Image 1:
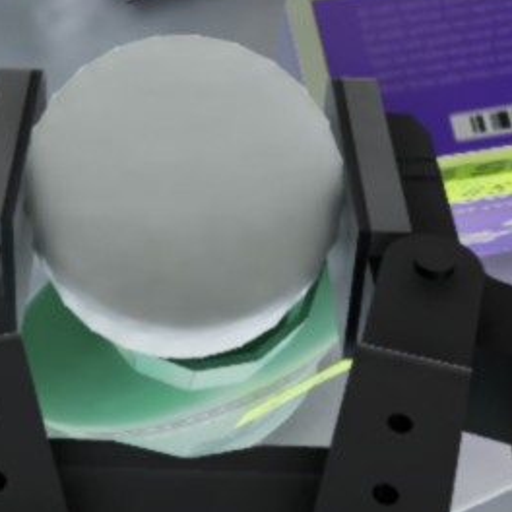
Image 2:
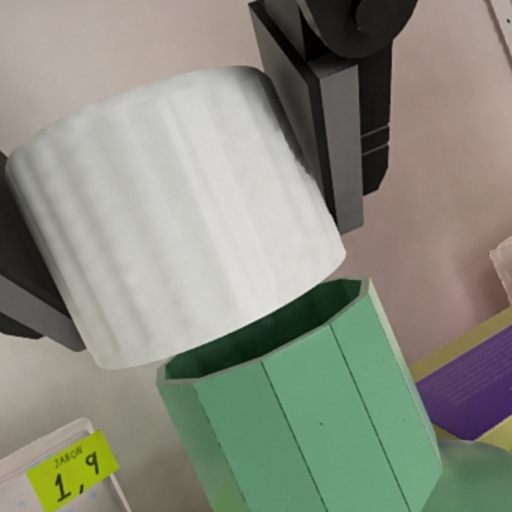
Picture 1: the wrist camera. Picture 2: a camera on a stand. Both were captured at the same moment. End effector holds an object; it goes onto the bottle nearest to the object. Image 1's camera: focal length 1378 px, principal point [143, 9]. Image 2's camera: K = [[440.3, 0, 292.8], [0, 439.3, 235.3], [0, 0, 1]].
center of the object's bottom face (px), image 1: [178, 220]
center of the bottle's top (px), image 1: [205, 249]
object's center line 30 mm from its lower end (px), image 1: [185, 187]
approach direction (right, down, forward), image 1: [-0.01, 0.36, 0.93]
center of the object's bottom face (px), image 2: [226, 300]
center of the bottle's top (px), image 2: [264, 323]
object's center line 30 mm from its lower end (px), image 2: [150, 131]
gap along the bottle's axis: 5.5 mm
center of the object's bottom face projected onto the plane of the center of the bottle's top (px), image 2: [239, 329]
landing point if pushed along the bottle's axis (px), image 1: [177, 228]
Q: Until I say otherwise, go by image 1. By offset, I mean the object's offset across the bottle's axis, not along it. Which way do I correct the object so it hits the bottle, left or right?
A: right
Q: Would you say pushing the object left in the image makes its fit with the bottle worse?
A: Yes
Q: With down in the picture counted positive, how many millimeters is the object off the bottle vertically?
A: -3.3 mm
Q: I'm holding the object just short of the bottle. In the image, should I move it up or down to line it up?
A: down
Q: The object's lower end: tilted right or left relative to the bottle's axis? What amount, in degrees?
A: 0 deg
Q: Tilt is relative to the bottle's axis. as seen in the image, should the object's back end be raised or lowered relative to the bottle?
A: it should be raised.
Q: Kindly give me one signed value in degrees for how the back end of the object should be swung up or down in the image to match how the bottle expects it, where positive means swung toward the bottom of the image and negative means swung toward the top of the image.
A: -4°
